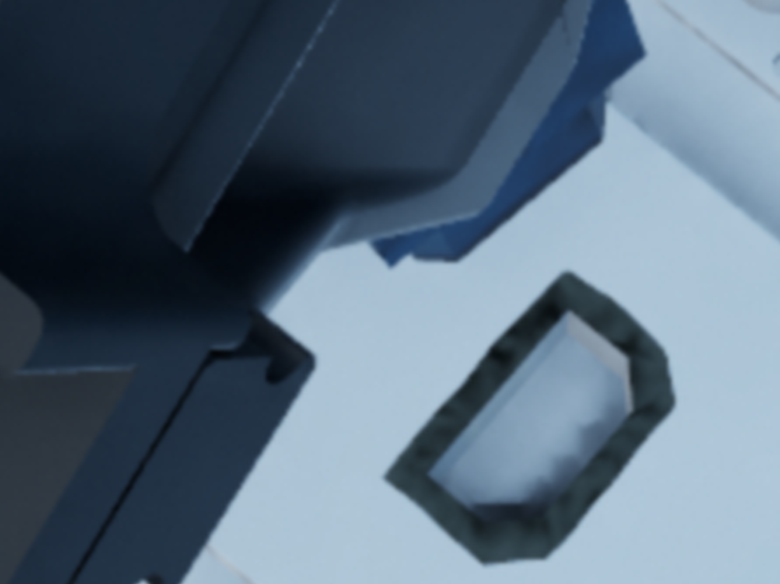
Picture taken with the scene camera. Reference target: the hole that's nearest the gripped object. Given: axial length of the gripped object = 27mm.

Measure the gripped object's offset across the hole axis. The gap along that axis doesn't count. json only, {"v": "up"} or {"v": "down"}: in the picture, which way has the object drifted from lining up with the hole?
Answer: {"v": "up"}

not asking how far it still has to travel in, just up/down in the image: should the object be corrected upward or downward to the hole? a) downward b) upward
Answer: a

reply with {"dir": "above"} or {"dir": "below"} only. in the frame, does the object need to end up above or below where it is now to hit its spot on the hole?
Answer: {"dir": "below"}

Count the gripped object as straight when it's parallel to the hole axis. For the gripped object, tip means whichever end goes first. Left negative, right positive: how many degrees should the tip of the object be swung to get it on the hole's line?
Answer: -10.5°

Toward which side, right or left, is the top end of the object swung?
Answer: left

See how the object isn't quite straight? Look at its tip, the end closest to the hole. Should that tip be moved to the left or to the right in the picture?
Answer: Left

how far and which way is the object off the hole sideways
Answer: 3.5 mm left

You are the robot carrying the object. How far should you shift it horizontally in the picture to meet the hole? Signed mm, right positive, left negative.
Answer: +3.5 mm
